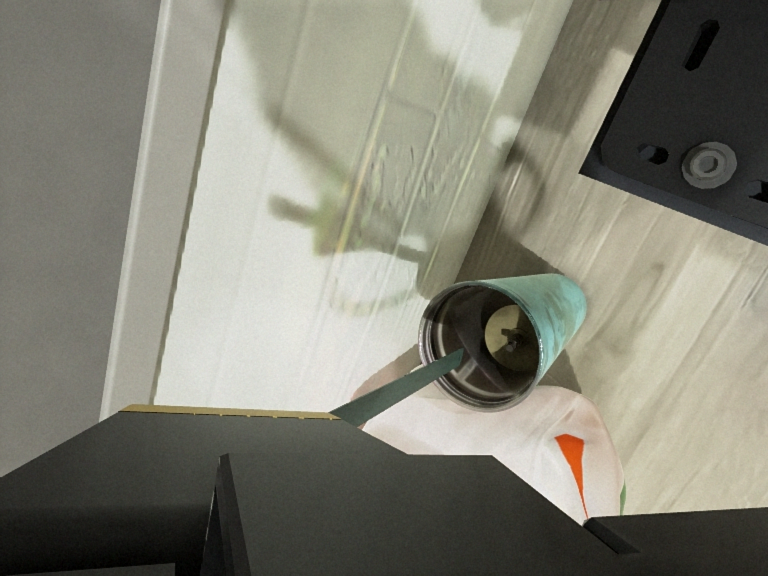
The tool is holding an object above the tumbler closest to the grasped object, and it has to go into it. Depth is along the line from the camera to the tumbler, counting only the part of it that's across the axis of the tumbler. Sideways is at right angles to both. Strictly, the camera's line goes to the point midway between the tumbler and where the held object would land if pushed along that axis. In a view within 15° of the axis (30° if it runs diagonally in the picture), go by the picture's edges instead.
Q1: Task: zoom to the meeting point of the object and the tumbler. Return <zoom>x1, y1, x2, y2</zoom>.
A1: <zoom>330, 250, 600, 520</zoom>
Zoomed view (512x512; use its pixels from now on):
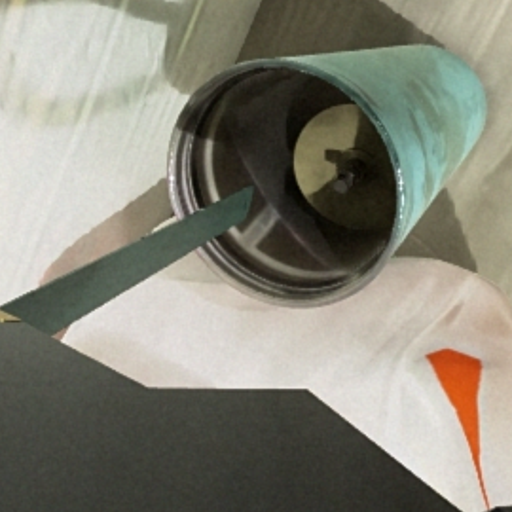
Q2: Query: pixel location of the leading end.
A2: (250, 199)
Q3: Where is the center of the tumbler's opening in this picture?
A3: (276, 185)
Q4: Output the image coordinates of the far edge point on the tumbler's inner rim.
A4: (188, 235)
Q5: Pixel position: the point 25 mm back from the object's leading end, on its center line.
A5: (233, 208)
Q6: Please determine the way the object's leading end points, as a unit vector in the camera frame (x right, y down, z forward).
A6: [0.39, 0.00, 0.92]
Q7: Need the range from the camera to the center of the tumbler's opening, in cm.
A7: 35.1 cm
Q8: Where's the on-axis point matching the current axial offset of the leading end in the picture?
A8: (270, 188)
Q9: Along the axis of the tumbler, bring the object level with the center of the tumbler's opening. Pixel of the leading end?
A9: (256, 195)
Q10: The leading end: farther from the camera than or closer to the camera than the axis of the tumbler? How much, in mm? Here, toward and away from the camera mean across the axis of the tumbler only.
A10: 9 mm farther
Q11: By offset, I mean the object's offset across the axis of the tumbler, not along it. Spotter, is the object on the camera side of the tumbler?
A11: No
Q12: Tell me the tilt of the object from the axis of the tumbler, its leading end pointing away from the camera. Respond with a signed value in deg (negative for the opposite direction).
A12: 13
